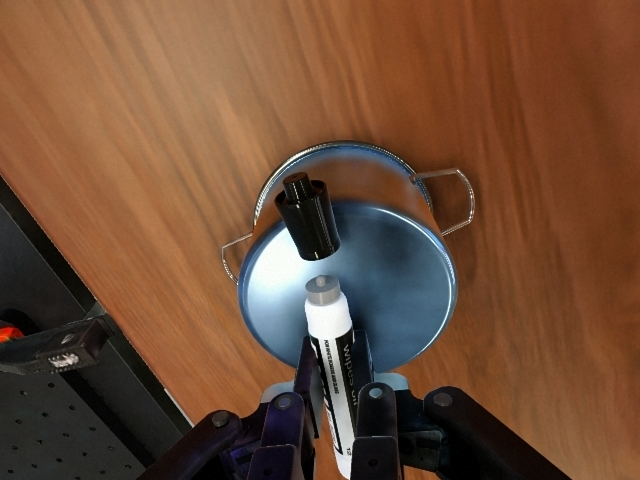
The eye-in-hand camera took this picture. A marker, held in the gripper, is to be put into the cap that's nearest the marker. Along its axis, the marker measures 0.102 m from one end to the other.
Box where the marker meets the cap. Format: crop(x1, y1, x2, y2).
crop(240, 210, 390, 360)
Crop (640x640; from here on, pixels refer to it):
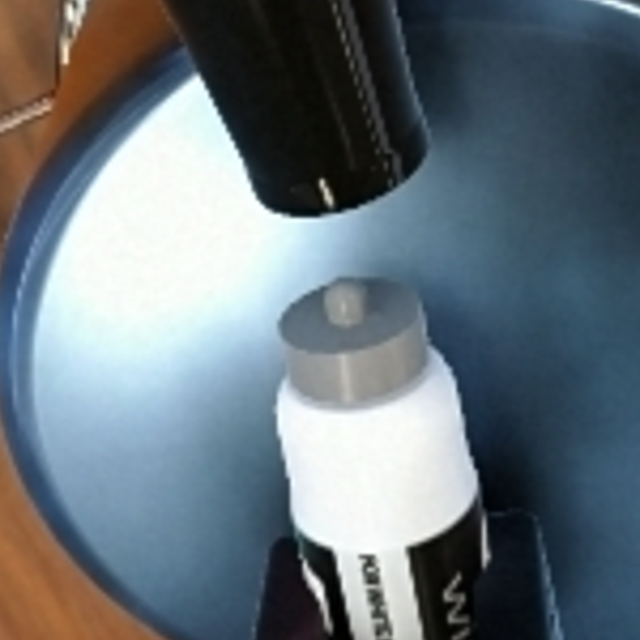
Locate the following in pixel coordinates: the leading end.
x=342, y=278
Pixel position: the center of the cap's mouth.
x=341, y=165
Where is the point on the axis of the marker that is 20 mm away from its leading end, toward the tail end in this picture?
x=379, y=466
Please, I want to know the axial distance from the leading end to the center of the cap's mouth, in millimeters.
12 mm
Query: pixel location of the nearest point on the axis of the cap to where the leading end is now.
x=381, y=276
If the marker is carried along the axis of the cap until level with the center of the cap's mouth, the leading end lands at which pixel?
x=301, y=168
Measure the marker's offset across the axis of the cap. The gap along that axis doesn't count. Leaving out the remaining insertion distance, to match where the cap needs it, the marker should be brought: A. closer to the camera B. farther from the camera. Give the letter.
A
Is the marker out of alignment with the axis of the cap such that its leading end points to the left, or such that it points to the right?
right
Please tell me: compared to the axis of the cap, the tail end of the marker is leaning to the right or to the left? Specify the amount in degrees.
left, 8°
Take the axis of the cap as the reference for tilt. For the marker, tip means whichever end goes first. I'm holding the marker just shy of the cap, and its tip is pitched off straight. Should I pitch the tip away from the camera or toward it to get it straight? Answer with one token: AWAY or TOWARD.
TOWARD
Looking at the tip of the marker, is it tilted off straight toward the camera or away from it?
Away
